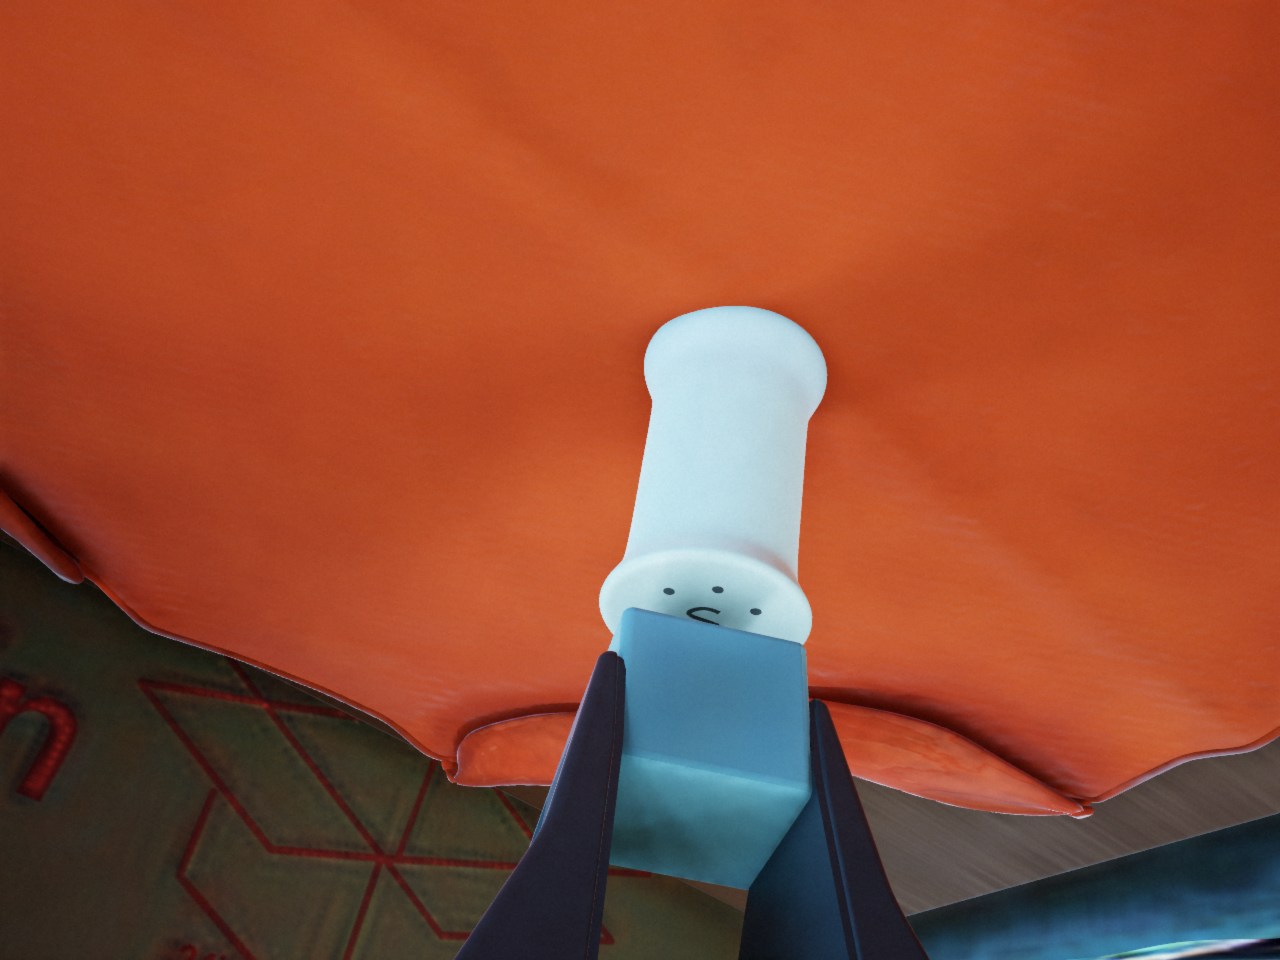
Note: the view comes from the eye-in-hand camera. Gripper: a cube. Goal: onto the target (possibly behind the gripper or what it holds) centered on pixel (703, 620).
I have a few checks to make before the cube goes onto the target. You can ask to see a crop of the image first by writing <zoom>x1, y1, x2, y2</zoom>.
<zoom>410, 410, 910, 910</zoom>
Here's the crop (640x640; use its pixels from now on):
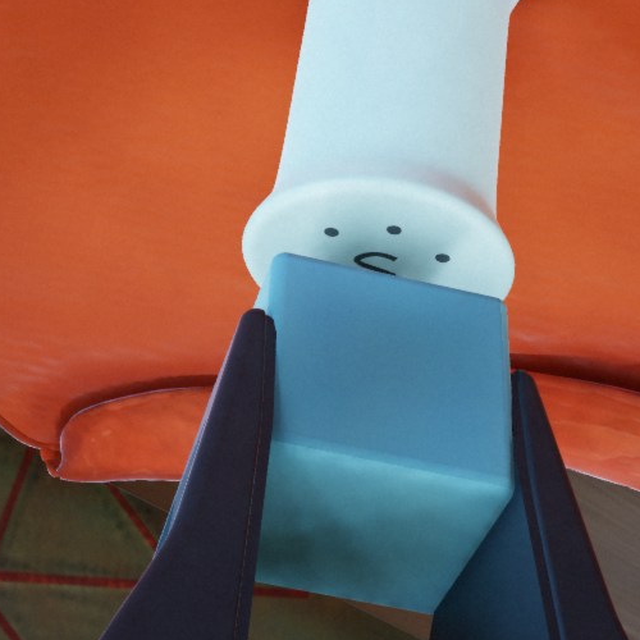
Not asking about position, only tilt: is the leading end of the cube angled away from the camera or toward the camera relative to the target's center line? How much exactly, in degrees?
away, 7.4°
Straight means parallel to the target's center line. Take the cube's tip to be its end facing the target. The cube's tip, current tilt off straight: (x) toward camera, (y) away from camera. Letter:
y
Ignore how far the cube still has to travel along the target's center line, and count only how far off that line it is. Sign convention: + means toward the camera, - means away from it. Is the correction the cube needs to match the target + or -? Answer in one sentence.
The correction is -.
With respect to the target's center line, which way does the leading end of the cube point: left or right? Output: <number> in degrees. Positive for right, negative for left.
-4.6
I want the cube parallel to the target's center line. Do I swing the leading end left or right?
right
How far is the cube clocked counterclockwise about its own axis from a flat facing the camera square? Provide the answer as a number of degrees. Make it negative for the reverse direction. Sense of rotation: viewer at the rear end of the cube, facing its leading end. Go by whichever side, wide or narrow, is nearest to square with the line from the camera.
-15.1
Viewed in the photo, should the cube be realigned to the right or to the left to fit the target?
Right
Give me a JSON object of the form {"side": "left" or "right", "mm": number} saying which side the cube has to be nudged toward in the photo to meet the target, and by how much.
{"side": "right", "mm": 0.6}
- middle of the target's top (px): (376, 269)
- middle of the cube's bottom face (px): (360, 340)
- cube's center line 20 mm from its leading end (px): (355, 510)
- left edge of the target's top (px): (240, 250)
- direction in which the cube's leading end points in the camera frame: [0.05, -0.68, 0.73]
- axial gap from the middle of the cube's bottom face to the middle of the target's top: 10.2 mm
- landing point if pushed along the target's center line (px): (371, 258)
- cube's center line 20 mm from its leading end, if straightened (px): (336, 522)
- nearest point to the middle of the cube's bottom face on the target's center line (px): (365, 351)
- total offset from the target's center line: 2.1 mm
